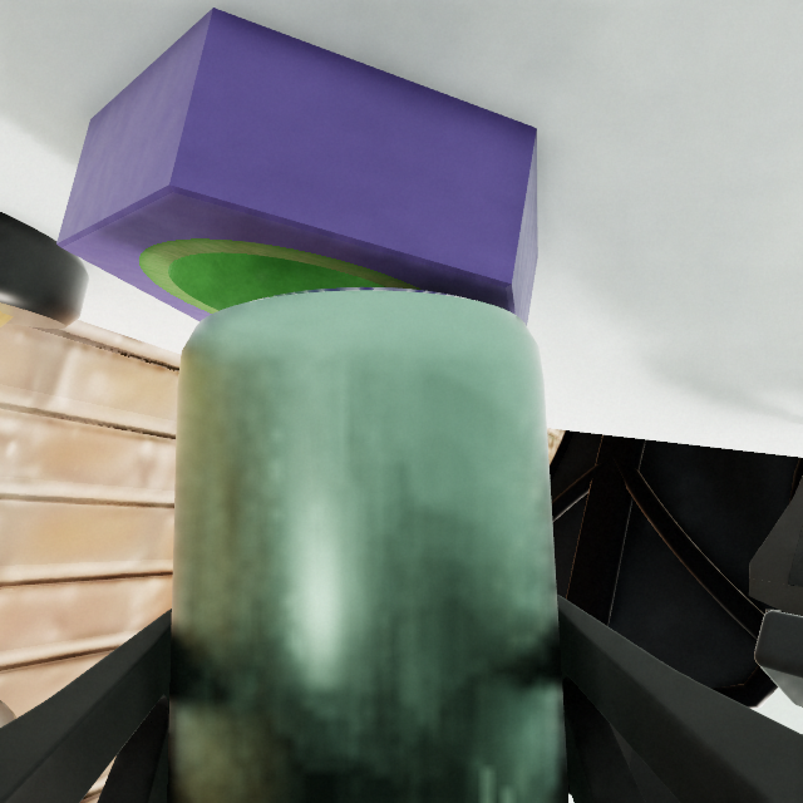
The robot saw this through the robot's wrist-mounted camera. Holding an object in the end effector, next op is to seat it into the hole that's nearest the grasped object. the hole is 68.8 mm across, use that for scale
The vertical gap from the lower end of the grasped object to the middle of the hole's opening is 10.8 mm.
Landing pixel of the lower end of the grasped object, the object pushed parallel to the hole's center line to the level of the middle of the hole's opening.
(373, 278)
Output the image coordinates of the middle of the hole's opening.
(312, 311)
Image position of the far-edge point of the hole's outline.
(311, 339)
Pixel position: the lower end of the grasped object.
(363, 331)
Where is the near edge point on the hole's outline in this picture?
(314, 265)
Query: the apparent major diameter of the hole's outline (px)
287
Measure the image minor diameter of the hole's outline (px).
73
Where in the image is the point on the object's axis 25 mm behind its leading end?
(365, 462)
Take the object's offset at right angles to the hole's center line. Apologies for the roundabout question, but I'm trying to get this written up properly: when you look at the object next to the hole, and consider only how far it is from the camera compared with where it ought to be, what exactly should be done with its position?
Move it farther from the camera
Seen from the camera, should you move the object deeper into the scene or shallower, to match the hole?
Deeper
